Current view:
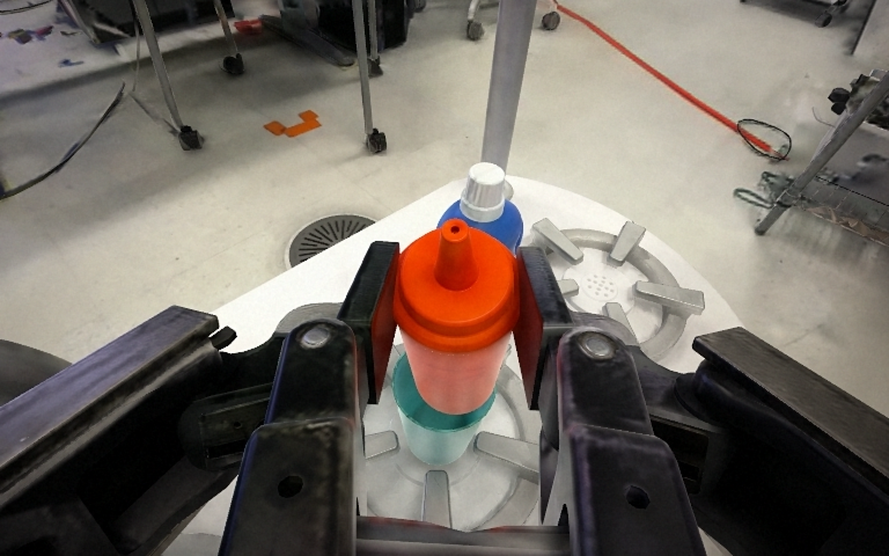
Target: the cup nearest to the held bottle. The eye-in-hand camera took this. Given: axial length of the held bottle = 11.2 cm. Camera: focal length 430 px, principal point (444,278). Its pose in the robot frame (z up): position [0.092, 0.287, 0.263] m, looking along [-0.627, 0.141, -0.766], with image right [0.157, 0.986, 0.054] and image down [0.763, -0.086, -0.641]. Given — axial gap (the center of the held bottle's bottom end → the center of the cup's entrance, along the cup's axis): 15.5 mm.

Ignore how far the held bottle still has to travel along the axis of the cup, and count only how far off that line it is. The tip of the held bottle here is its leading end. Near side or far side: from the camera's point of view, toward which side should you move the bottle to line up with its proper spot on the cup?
Far side
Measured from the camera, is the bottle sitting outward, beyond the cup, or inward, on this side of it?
Inward
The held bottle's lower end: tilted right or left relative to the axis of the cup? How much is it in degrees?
2° right
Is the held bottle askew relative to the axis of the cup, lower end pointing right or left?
Right
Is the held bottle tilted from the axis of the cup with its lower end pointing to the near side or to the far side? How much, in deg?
13° to the far side
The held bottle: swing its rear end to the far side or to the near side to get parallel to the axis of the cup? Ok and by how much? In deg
13° to the far side
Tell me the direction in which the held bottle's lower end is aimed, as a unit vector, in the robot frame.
[-0.21, 0.11, -0.97]
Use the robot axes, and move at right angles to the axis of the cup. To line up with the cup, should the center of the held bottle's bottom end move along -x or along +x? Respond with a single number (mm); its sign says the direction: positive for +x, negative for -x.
-5
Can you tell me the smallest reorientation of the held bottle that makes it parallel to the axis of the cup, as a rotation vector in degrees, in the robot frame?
[-6, -12, 0]
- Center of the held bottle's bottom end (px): (455,373)
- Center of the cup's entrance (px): (444,380)
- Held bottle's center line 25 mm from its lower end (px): (455,355)
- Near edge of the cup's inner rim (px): (437,429)
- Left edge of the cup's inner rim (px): (395,372)
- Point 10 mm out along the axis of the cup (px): (445,369)
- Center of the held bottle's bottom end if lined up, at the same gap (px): (446,363)
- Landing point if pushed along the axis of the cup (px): (452,389)
